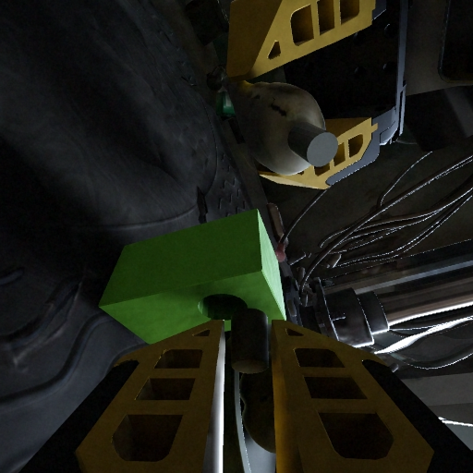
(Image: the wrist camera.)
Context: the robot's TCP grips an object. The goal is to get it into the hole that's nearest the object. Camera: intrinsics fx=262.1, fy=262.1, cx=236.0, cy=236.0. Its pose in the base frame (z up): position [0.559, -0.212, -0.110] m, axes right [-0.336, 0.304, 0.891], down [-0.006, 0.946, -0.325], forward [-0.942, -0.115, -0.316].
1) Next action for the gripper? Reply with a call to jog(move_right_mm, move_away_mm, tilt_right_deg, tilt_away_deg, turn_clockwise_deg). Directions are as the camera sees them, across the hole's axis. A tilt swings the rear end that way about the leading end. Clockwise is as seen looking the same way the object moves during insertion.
jog(-10.1, -1.5, 1, 1, 0)
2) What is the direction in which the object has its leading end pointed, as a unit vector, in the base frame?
[-0.70, -0.72, 0.01]
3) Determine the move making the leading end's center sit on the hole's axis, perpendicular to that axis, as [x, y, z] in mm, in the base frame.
[4.4, -4.1, -8.3]
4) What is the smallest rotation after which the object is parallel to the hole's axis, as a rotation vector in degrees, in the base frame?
[0, 0, 1]
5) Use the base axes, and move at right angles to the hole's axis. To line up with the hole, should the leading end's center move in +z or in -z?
-z
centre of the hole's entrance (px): (222, 307)
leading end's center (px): (249, 317)
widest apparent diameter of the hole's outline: 49 px
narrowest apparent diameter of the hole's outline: 26 px
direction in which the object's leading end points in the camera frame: [0.02, -0.68, 0.74]
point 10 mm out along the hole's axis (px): (221, 332)
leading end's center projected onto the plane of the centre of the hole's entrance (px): (248, 310)
